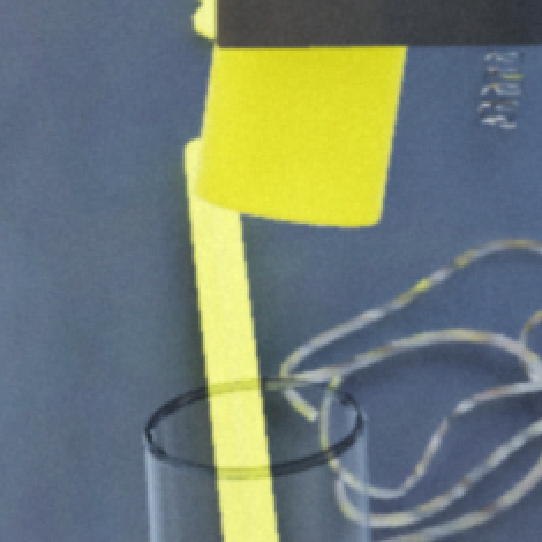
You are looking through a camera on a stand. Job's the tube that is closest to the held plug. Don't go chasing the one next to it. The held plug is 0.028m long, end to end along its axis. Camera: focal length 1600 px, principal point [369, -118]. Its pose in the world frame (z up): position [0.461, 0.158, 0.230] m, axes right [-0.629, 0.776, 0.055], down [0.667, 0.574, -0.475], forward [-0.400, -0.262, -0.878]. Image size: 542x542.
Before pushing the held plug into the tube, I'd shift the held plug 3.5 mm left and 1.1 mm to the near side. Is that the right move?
No. Tilt the held plug's rear end 11.6 degrees left and 9.0 degrees to the near side, pivoting on its leading end. Then make that move, and slide it straight in.
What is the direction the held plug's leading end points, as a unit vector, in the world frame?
[0.78, 0.47, -0.40]
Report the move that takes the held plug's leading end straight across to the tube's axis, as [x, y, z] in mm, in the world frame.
[2.9, -2.1, 0.9]
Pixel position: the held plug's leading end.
[286, 209]
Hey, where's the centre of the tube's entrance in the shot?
[254, 421]
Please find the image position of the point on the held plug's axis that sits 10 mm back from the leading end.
[303, 91]
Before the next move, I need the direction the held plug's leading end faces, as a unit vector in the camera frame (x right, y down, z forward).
[-0.15, 0.99, -0.09]
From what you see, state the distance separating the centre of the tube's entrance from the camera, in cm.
14.4 cm
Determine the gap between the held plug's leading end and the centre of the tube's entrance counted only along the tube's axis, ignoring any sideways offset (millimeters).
17.8
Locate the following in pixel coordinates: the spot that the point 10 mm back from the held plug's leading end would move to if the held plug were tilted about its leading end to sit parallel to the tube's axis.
[280, 93]
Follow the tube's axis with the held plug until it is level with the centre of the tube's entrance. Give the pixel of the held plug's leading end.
[295, 412]
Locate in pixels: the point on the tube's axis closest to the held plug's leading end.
[244, 215]
